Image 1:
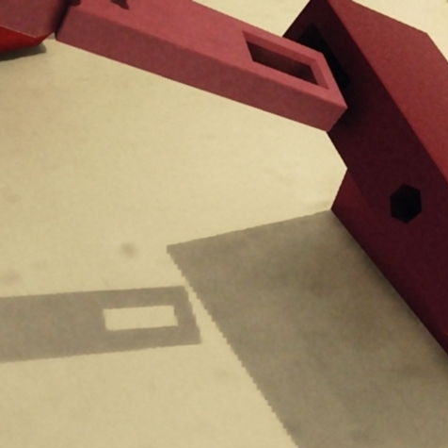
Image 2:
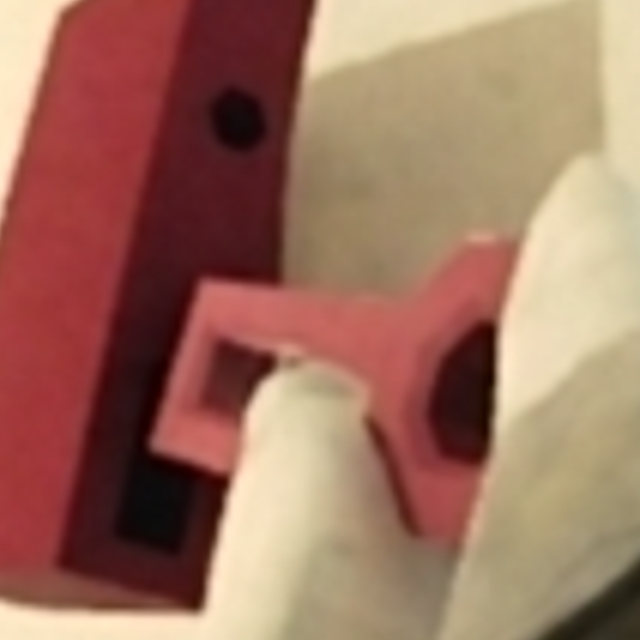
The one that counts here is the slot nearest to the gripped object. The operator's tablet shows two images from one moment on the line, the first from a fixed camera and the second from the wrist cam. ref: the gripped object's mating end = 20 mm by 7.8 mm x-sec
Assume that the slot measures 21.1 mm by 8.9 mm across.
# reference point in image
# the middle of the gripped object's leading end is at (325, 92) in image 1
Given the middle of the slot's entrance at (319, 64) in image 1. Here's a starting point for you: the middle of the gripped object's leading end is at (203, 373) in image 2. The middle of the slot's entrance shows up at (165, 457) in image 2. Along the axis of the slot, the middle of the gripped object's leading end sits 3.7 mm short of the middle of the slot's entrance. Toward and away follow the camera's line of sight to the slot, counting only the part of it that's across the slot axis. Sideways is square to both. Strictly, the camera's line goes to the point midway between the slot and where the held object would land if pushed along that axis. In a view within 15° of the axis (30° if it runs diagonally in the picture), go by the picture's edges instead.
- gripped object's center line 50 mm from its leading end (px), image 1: (127, 18)
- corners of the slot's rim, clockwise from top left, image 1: (312, 20), (351, 81), (326, 109), (290, 48)
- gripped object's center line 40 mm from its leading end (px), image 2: (419, 415)
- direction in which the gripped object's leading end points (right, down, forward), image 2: [-0.61, 0.04, 0.79]
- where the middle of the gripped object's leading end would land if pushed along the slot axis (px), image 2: (186, 377)
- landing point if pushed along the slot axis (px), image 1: (335, 95)
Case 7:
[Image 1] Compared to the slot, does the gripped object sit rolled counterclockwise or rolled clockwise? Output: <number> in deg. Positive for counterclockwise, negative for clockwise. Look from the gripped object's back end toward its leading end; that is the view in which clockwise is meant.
1
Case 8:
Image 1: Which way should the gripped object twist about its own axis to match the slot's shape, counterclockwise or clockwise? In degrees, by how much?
clockwise, 1°
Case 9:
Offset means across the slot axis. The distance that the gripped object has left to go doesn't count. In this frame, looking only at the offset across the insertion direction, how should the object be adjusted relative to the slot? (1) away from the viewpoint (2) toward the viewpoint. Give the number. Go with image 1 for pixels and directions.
1
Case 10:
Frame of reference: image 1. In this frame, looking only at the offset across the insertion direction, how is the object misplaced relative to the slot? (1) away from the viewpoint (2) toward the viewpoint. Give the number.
2
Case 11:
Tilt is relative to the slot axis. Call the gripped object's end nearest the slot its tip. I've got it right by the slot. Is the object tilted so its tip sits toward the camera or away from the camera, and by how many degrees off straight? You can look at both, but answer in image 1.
Tip toward the camera, 13°
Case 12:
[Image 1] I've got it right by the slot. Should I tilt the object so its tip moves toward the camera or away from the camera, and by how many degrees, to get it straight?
Tip away from the camera, 13°
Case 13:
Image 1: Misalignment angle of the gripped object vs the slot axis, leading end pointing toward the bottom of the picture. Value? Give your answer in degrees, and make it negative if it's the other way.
4
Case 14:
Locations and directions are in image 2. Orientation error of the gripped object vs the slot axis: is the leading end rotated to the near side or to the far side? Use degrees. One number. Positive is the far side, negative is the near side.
3
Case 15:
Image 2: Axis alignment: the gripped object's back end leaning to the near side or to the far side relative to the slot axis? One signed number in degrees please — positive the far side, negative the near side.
-3
